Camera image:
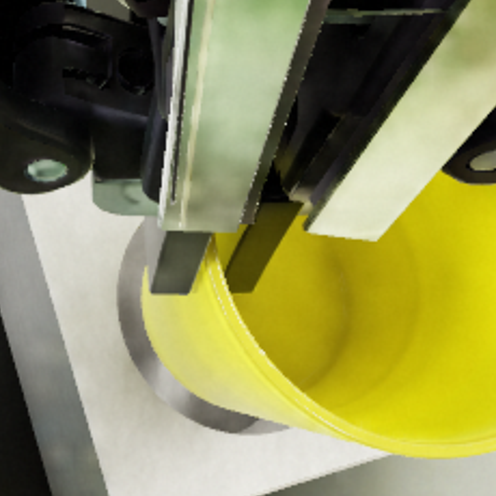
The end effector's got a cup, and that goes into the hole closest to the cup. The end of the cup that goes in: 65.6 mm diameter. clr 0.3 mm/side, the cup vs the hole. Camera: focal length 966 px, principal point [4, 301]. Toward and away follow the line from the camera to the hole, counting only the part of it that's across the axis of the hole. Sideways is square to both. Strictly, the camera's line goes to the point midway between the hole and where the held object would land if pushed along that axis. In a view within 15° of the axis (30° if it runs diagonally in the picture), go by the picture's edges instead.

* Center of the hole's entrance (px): [243, 303]
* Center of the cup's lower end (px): [246, 303]
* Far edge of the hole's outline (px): [348, 255]
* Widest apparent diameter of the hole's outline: 263 px
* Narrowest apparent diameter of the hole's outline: 239 px
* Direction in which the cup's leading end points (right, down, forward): [-0.12, 0.17, 0.98]
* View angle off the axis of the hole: 26°
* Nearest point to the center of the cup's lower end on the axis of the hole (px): [246, 302]
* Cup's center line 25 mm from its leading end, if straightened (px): [291, 282]
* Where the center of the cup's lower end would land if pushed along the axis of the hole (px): [243, 304]
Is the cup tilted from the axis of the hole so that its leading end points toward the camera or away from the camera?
Away
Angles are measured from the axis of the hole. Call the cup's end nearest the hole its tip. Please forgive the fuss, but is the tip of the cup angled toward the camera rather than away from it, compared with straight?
No
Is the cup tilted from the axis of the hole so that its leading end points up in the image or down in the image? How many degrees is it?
0°
